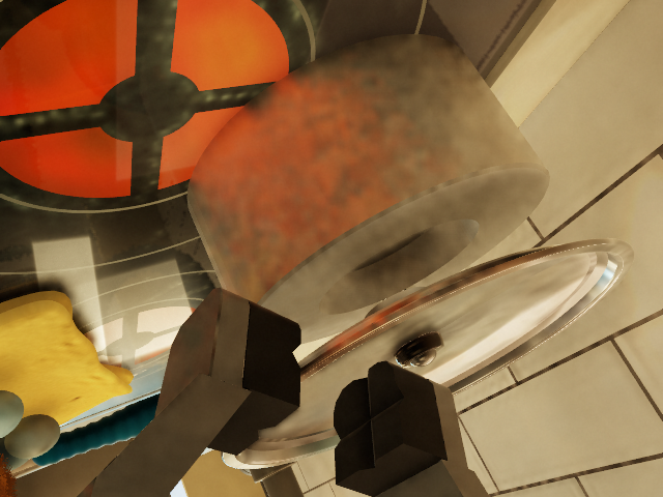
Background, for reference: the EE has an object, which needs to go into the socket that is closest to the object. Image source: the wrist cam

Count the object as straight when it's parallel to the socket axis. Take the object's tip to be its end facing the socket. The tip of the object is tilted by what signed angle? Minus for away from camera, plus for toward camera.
-7°
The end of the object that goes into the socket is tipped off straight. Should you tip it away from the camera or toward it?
toward
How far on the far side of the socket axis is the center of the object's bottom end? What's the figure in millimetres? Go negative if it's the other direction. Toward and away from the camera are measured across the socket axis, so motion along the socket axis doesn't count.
2.3
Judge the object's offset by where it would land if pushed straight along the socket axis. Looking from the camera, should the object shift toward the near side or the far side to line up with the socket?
Near side
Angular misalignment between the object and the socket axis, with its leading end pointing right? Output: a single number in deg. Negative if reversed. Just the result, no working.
0
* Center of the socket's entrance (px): (399, 270)
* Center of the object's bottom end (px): (396, 306)
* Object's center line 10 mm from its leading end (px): (416, 344)
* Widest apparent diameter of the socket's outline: 180 px
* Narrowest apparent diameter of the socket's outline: 45 px
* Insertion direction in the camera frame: [-0.43, -0.84, 0.33]
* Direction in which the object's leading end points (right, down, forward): [-0.40, -0.80, 0.44]
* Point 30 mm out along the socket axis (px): (466, 389)
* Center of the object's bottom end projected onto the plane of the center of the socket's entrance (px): (383, 281)
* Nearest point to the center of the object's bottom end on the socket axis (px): (413, 295)
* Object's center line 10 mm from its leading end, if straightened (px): (417, 345)
